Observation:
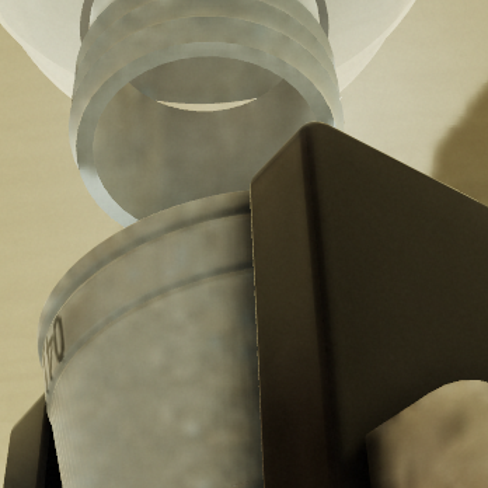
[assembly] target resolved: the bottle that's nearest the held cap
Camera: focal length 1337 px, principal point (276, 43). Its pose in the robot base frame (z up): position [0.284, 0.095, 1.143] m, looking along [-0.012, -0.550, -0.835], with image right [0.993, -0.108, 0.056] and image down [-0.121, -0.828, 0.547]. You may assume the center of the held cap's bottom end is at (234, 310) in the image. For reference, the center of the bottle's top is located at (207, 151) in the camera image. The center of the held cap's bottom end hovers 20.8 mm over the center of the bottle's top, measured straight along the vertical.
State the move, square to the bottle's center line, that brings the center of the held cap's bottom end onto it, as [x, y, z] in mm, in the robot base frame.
[-1.8, 0.8, 0.0]

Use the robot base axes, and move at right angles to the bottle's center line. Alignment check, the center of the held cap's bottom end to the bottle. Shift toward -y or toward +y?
+y

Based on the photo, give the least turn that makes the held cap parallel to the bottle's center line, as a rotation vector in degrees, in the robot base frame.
[-13, -7, 0]

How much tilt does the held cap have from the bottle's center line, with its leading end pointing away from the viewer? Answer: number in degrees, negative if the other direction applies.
-12

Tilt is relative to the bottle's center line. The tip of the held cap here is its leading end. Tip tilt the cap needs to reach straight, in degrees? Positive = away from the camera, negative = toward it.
+12°

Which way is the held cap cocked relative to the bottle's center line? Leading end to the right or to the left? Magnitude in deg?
9° left

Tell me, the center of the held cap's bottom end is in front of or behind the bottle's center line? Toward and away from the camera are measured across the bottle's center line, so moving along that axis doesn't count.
behind
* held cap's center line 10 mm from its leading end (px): (257, 418)
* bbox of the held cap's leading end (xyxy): [36, 184, 423, 414]
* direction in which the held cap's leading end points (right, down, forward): [-0.20, -0.70, 0.68]
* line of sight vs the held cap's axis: 57°
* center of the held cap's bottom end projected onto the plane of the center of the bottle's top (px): (227, 155)
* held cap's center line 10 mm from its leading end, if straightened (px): (238, 403)
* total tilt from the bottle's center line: 15°
